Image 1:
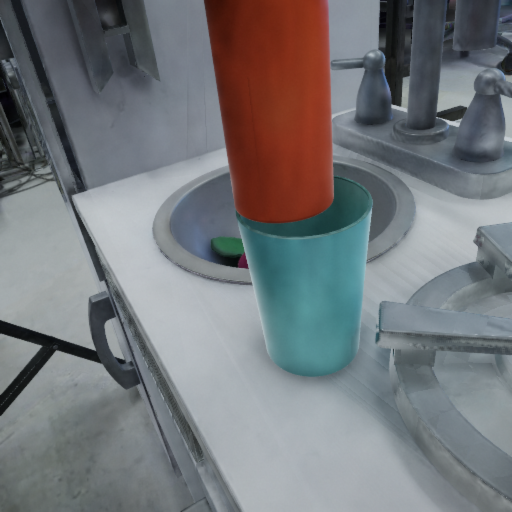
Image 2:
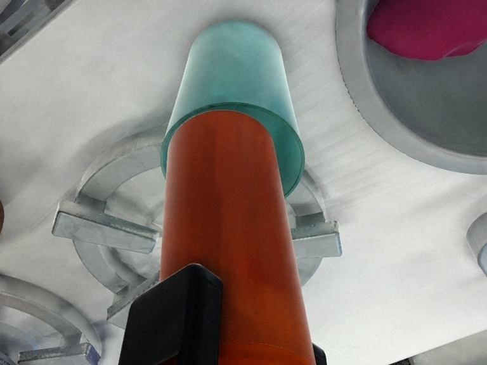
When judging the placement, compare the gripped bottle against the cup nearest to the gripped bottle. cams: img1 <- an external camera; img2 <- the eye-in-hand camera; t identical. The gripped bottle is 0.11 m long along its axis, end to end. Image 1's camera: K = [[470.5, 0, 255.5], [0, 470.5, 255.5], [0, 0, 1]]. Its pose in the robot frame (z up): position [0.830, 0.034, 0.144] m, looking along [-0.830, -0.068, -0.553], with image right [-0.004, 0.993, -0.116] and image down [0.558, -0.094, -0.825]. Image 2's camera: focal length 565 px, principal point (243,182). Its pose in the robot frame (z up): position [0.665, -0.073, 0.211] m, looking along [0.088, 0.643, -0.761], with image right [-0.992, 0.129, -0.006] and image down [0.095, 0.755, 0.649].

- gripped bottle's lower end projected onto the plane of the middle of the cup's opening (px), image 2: (221,149)
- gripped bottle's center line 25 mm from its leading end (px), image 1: (277,130)
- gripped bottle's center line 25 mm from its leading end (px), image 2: (224,205)

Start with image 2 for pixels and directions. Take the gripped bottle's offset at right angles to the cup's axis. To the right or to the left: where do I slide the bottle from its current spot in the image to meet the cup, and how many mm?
To the right, 4 mm

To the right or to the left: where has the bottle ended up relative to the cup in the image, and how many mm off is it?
To the left, 4 mm
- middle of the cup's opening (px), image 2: (232,164)
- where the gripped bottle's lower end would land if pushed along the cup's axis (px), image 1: (284,207)
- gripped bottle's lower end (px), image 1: (284,203)
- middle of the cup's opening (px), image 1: (302,202)
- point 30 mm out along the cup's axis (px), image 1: (296,116)

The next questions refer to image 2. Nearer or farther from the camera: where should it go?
farther

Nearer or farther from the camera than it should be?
nearer
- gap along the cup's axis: 2 mm
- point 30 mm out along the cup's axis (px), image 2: (230,229)
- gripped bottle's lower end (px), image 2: (221,152)
